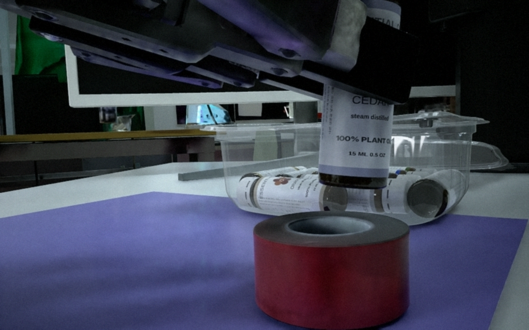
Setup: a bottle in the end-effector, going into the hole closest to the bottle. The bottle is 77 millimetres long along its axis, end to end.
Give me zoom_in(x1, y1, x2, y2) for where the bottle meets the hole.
zoom_in(240, 70, 490, 320)
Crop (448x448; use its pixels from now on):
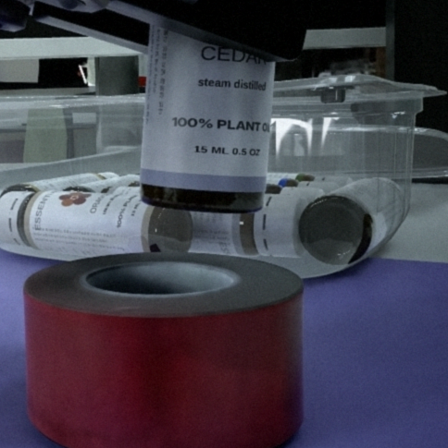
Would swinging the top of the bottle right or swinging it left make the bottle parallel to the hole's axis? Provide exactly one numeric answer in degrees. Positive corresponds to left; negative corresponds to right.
5
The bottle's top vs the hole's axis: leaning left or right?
Right
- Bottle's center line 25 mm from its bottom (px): x=209, y=75
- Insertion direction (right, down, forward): [0.04, 1.00, 0.08]
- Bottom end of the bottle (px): x=200, y=207
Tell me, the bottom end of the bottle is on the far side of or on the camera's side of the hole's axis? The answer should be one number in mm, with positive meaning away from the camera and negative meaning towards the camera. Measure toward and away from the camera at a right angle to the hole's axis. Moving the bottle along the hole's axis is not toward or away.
5
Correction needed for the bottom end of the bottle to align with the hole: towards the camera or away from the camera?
Towards
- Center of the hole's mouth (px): x=158, y=278
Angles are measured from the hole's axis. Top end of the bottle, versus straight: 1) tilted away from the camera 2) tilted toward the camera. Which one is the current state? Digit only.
1
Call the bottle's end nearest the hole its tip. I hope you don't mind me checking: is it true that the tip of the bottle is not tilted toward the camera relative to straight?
No
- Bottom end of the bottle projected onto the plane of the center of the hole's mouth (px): x=201, y=272
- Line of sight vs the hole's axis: 77°
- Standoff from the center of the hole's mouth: 13 mm
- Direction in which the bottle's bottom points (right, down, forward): [-0.06, 1.00, 0.05]
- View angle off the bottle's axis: 85°
